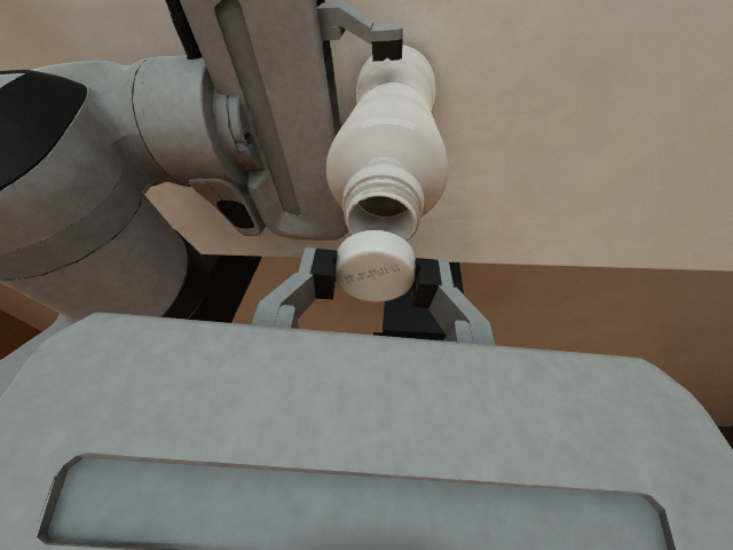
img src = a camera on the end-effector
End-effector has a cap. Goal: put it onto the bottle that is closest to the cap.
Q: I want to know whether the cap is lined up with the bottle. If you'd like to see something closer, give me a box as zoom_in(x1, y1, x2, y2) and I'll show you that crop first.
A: zoom_in(300, 150, 460, 310)
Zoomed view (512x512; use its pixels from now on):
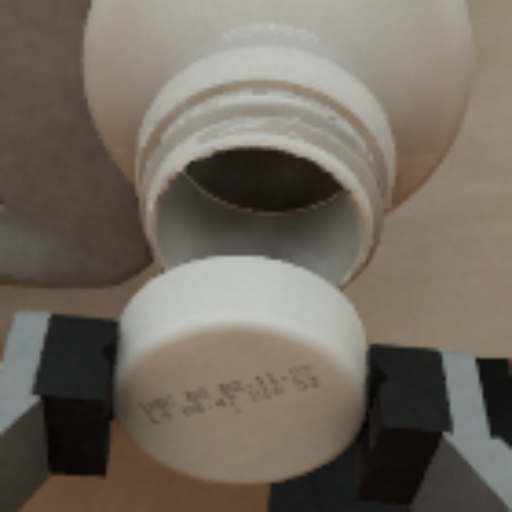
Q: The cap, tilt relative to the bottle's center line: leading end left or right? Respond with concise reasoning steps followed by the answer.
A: Leading end at (240, 350)
10 mm back along its center line: (238, 398)
If it were straight, that would be at (234, 398)
The difference has a component of 3.7 px right
At about 6.73 px/mm, that's 3.7 / 6.73 = 0.5 mm
Its back end leans asin(0.5 / 10) = 3° that way, so its leading end points left
=> left
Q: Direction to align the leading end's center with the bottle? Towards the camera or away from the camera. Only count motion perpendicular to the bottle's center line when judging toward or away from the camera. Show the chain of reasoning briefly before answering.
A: Leading end at (240, 350), bottle at (256, 237)
Gap along the axis ≈ 5.9 mm
Pushed straight on, it lands at (243, 323)
Its miss has a component of 86.5 px away from the camera
Scale that way ≈ 4.87 px/mm
Offset = 86.5 / 4.87 = 17.8 mm
=> towards
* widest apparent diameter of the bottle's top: 230 px
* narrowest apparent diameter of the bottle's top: 179 px
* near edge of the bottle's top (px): (268, 139)
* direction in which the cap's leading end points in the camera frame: [0.05, -0.75, 0.66]
